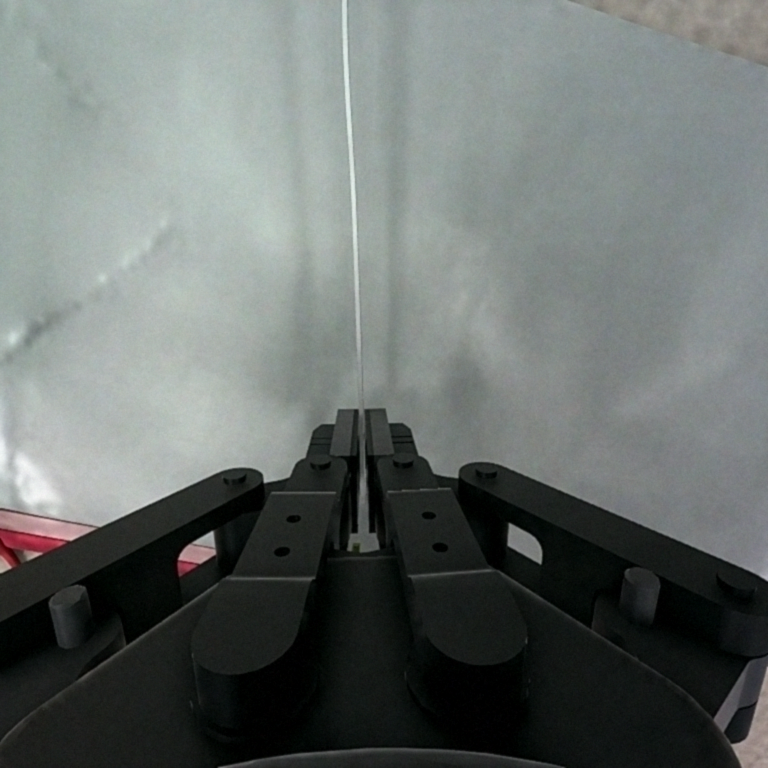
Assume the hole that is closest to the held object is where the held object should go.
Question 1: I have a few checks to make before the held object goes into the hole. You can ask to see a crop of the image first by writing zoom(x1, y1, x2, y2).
zoom(230, 350, 510, 630)
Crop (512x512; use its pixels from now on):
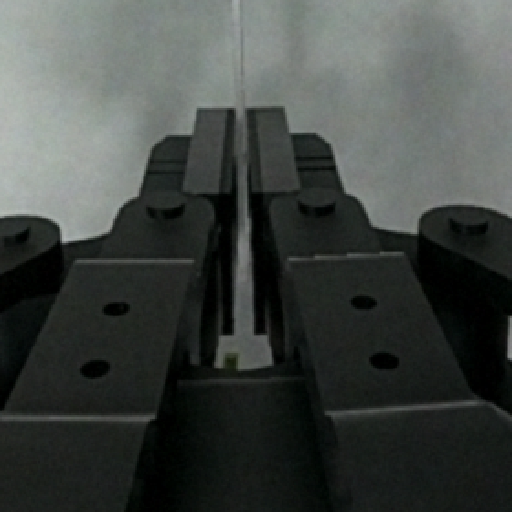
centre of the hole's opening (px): [228, 382]
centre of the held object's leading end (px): [243, 276]
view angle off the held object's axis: 57°
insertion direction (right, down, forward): [-0.01, 0.94, 0.33]
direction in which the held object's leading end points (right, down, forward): [0.01, 0.94, 0.33]
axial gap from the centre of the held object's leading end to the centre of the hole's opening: 18.9 mm
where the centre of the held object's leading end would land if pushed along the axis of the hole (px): [243, 363]
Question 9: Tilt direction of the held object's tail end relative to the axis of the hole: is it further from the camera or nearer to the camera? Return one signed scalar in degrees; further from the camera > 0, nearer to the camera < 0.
0
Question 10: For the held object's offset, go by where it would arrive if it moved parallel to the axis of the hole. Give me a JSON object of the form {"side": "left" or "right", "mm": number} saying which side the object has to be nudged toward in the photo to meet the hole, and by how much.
{"side": "left", "mm": 2.9}
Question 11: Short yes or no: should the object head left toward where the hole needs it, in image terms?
Yes
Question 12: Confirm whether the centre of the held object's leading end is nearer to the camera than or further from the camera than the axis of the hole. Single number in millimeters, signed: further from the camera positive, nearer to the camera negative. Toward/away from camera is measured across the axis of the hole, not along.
5.5
